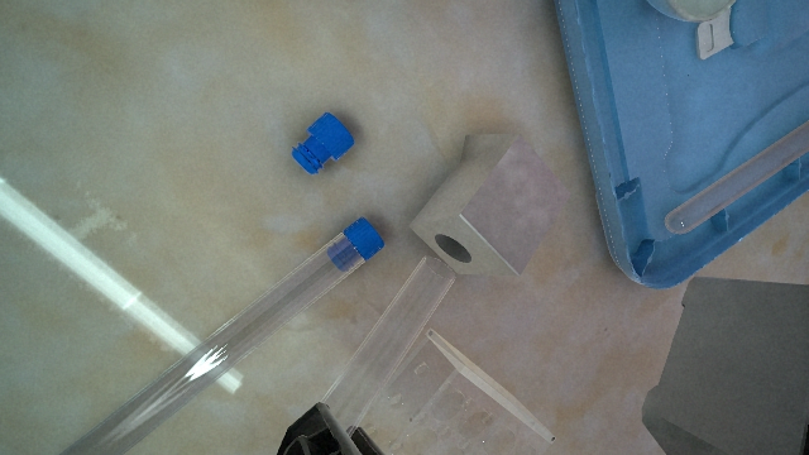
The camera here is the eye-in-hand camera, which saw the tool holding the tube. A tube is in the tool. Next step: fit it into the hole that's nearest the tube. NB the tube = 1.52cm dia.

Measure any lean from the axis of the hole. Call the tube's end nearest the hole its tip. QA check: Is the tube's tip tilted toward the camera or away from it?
The tip is tilted 2.8° away from the camera.
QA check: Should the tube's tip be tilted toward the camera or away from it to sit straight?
The tip should be tilted 2.8° toward the camera.
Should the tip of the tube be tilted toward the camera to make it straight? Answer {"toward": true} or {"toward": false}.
{"toward": true}
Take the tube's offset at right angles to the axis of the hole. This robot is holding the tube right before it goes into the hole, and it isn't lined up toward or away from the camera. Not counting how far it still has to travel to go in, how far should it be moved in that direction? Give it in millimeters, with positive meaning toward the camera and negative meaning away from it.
+5.8 mm
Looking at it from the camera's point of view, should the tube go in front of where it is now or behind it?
front
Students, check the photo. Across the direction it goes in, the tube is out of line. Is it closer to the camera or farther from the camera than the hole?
Farther
